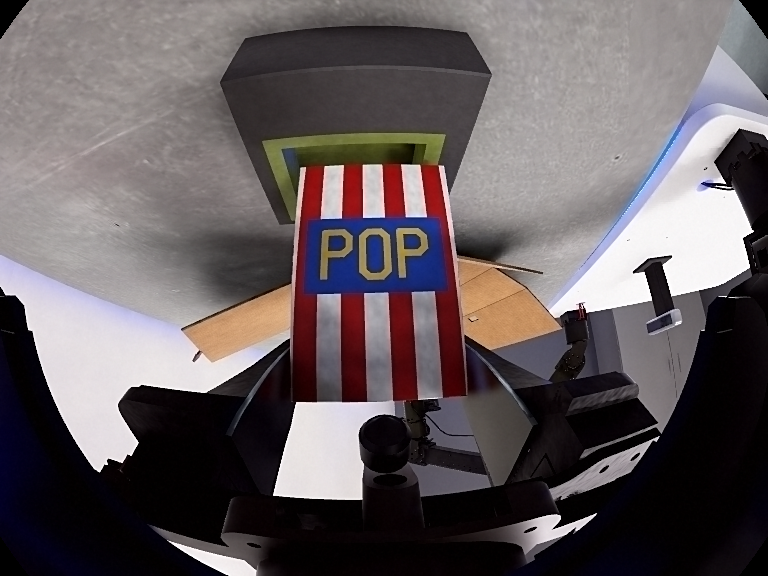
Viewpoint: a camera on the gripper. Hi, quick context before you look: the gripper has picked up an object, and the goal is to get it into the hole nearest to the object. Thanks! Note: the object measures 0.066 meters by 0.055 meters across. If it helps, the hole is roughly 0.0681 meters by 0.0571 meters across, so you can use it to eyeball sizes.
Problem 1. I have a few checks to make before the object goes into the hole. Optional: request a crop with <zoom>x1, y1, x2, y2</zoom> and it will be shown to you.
<zoom>130, 100, 530, 500</zoom>
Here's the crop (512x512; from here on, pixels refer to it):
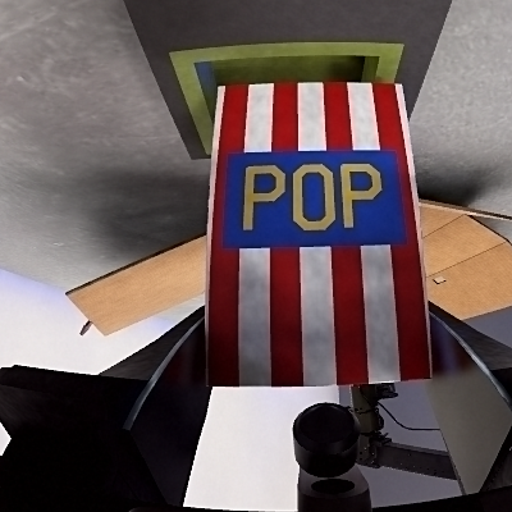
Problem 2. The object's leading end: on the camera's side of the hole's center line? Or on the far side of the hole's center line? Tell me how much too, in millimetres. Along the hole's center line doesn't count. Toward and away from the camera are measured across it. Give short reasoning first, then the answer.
Leading end at (309, 127), hole at (288, 104)
Gap along the axis ≈ 9.9 mm
Pushed straight in, it lands at (309, 108)
Its miss has a component of 4.2 px away from the camera
Scale that way ≈ 1.48 px/mm
Offset = 4.2 / 1.48 = 2.8 mm
Answer: 2.8 mm to the far side
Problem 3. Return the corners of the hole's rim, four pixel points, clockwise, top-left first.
(193, 62), (379, 56), (361, 141), (219, 146)
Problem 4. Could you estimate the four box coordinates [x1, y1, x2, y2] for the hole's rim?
[193, 56, 379, 146]
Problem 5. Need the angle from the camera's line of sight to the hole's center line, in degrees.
51
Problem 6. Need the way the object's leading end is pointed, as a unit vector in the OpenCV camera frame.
[-0.04, -0.94, 0.34]
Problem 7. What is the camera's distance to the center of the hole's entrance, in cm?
17.1 cm
